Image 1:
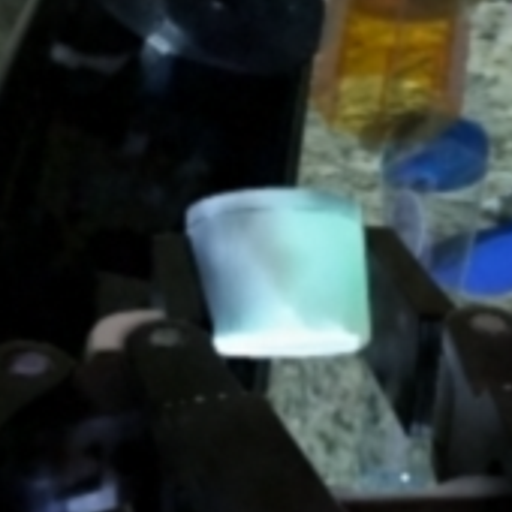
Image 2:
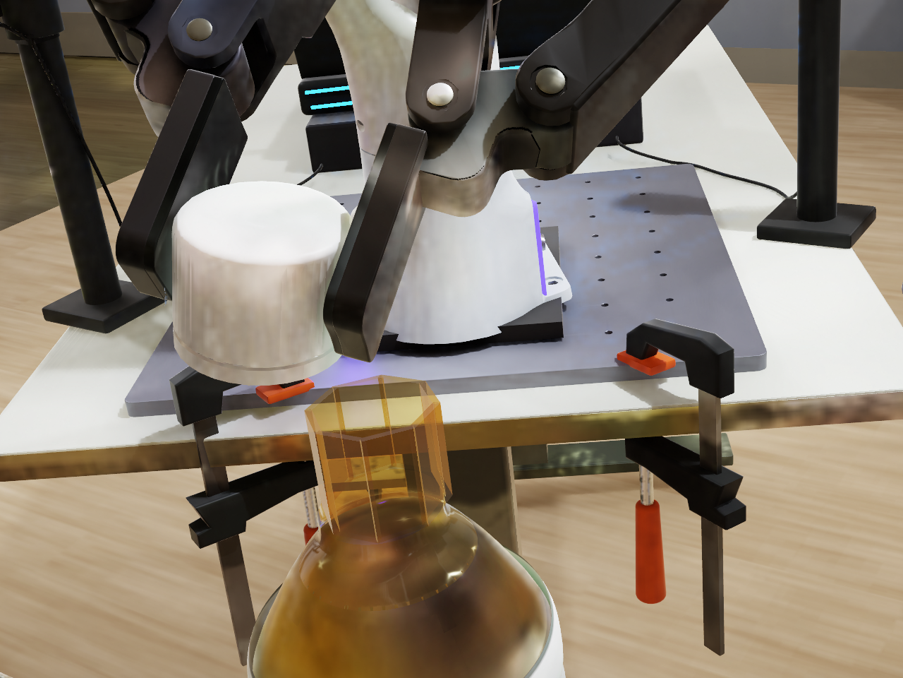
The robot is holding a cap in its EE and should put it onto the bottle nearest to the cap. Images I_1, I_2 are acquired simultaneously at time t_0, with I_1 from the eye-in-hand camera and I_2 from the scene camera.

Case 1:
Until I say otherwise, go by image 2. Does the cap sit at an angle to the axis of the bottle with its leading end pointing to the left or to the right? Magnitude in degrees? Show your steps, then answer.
Leading end at [261, 336]
20 mm back along its center line: [261, 240]
If it were straight, that would be at [241, 233]
The difference has a component of 19.5 px to the right
At about 5.76 px/mm, that's 19.5 / 5.76 = 3.4 mm
Its back end leans asin(3.4 / 20) = 10° that way, so its leading end points to the left
Final answer: 10 degrees left
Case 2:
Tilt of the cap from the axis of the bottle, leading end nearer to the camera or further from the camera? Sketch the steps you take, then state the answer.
If it were straight, the cap would be seen about 66° from end-on
It's seen about 56° from end-on
Its back end leans 66 - 56 = 10° nearer to the camera, so its leading end points further from the camera
Final answer: Further
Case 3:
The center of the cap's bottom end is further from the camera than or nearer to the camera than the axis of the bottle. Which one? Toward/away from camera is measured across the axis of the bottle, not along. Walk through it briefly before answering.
Image 2: leading end at [261, 336], bottle at [371, 406]
Image 1: leading end at [272, 212], bottle at [383, 109]
Let g be the gap along the axis, d the offset away from image 2's camera, and s the offset to the right in image 2
s ≈ -18.0 mm
In image 2 it looks 16.0 mm out along the axis: 0.89 g + 0.47 d + 0.02 s = 16.0
In image 1 it looks 21.4 mm out along the axis: 0.86 g - 0.49 d - 0.11 s = 21.4
Solving: g = 20.4 mm, d = -3.8 mm
Final answer: Nearer
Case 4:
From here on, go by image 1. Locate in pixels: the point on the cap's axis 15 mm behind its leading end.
[275, 292]
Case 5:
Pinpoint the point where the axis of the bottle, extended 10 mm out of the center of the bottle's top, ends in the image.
[375, 157]
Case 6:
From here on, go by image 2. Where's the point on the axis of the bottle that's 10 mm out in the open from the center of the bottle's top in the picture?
[364, 360]
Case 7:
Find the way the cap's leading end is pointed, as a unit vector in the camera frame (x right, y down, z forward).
[-0.09, 0.83, 0.56]
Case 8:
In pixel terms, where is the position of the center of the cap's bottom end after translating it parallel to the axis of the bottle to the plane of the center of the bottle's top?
[280, 432]
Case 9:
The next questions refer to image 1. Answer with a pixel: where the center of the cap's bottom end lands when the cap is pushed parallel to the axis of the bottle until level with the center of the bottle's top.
[291, 117]
